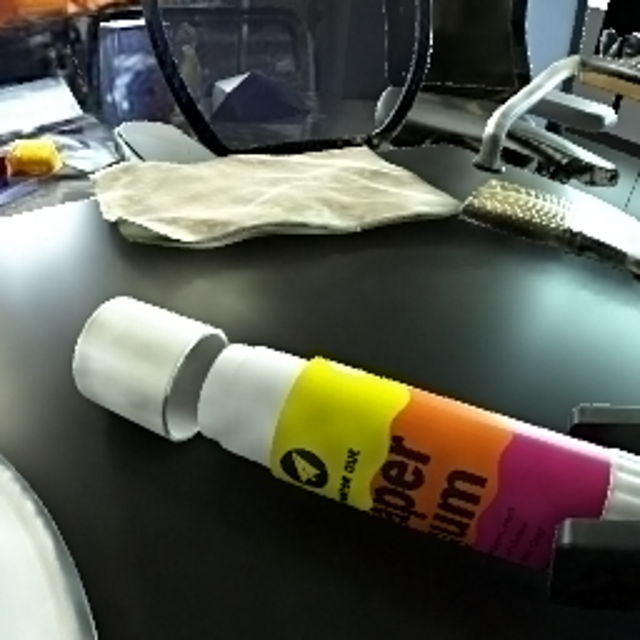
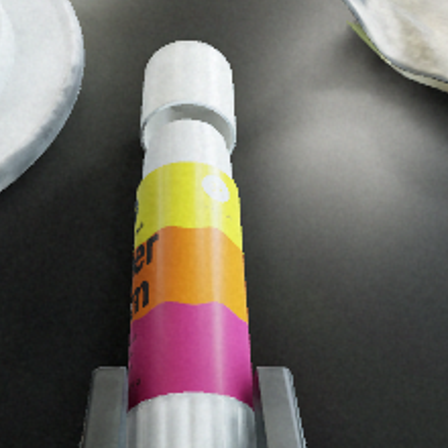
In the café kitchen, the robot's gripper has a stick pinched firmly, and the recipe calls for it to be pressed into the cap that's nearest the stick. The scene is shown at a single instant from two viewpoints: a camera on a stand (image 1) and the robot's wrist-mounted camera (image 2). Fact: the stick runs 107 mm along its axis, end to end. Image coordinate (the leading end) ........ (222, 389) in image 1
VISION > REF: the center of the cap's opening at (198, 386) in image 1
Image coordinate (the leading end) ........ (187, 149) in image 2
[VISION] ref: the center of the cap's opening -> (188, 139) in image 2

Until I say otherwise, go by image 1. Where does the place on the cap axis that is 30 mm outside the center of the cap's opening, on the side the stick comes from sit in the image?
(307, 430)
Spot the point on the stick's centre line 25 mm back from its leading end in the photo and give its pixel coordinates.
(316, 424)
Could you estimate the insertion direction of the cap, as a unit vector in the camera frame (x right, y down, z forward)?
[-0.89, -0.31, 0.34]
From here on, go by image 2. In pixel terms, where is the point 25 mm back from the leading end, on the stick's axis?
(187, 210)
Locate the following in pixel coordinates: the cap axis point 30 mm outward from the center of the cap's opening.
(187, 211)
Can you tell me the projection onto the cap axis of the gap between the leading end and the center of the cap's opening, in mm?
7
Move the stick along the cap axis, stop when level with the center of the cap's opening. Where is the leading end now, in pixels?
(187, 133)
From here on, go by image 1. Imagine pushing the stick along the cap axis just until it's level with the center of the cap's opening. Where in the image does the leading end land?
(197, 379)
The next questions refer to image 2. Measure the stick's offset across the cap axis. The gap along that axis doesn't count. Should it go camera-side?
No.
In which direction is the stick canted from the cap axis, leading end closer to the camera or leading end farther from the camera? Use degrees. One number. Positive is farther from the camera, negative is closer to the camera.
1.3
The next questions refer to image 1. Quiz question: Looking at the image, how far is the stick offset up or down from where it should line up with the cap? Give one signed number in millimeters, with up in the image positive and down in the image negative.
+1 mm
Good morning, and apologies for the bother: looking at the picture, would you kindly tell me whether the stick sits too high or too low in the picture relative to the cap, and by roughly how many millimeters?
Too high, by 1 mm
